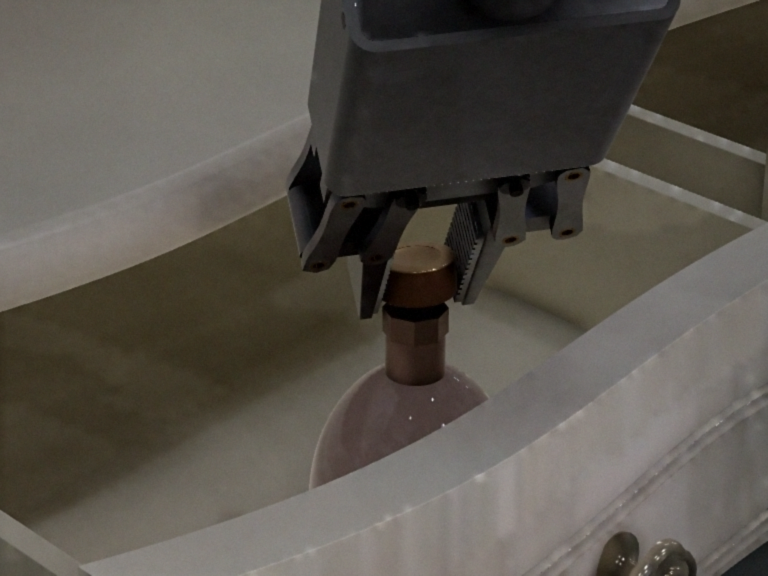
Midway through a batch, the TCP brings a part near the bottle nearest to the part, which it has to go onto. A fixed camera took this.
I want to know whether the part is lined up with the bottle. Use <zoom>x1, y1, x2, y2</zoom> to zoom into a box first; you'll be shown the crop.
<zoom>340, 230, 470, 360</zoom>
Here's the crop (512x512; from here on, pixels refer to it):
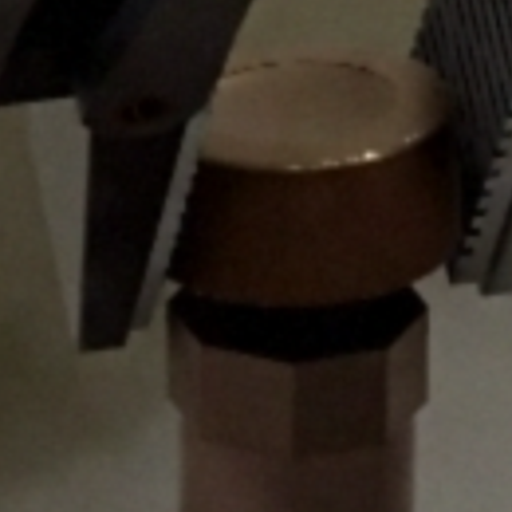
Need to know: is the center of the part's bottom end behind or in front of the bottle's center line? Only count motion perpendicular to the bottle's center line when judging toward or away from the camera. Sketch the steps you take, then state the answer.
Leading end at x=303, y=245, bottle at x=297, y=303
Gap along the axis ≈ 3.4 mm
Pushed straight on, it lands at x=303, y=278
Its miss has a component of 25.7 px away from the viewer
Scale that way ≈ 5.0 px/mm
Offset = 25.7 / 5.0 = 5.1 mm
Answer: behind
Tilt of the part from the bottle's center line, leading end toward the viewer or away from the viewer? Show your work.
Leading end at x=303, y=245
10 mm back along its center line: x=299, y=145
If it were straight, that would be at x=304, y=148
The difference has a component of 3.1 px away from the viewer
At about 4.87 px/mm, that's 3.1 / 4.87 = 0.6 mm
Its top leans asin(0.6 / 10) = 3° that way, so its leading end points toward the viewer
Answer: toward
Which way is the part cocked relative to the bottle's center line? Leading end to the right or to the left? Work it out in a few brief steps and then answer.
Leading end at x=303, y=245
10 mm back along its center line: x=299, y=145
If it were straight, that would be at x=304, y=148
The difference has a component of 5.1 px to the left
At about 10.92 px/mm, that's 5.1 / 10.92 = 0.5 mm
Its top leans asin(0.5 / 10) = 3° that way, so its leading end points to the right
Answer: right
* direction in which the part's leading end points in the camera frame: [0.05, 0.92, 0.40]
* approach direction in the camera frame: [0.00, 0.89, 0.45]
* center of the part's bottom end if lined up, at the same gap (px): x=297, y=271
